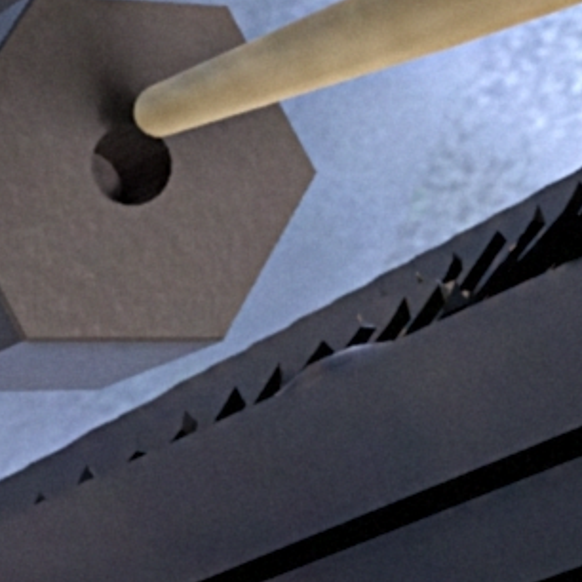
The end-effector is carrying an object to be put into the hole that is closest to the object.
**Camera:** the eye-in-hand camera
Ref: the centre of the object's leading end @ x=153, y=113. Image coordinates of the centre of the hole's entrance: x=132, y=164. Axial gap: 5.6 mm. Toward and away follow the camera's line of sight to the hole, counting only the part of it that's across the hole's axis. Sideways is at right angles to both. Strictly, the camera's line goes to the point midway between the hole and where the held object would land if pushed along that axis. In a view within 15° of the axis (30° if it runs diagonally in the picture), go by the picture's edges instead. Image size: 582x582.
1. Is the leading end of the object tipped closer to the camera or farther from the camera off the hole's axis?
farther
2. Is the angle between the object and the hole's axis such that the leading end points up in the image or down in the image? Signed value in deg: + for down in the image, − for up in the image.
-3
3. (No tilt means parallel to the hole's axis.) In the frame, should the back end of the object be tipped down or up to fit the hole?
up
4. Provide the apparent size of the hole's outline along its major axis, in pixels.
82 px
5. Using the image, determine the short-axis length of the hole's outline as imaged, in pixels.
80 px
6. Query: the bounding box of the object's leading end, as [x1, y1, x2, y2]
[127, 88, 178, 138]
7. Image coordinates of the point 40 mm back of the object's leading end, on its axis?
x=366, y=32
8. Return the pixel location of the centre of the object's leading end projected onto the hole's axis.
x=161, y=149
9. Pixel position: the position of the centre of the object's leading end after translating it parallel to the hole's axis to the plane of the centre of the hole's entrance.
x=124, y=128
